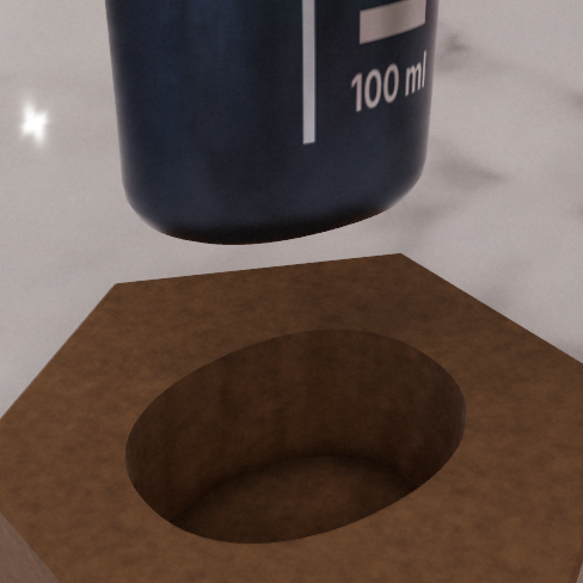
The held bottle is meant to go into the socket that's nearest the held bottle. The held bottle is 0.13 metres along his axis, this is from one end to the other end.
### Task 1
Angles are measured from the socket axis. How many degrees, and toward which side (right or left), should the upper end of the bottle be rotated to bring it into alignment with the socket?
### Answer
2° to the left

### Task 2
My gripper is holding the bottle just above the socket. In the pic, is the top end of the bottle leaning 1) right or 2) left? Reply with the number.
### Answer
1

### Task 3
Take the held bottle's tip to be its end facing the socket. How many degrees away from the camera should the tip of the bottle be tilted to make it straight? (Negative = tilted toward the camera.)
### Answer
10°

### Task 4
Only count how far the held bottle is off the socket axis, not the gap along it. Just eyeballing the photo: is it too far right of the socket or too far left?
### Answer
It's too far left.

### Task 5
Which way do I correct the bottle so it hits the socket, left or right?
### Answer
right

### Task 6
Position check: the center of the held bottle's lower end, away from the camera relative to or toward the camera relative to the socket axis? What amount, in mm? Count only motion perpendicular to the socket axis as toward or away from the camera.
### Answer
away, 18 mm
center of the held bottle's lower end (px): (273, 202)
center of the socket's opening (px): (295, 427)
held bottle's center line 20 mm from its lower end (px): (277, 31)
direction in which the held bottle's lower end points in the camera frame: [0.05, 0.84, 0.53]
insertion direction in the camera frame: [0.10, 0.73, 0.67]
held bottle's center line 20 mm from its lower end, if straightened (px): (272, 42)
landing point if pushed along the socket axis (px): (275, 335)
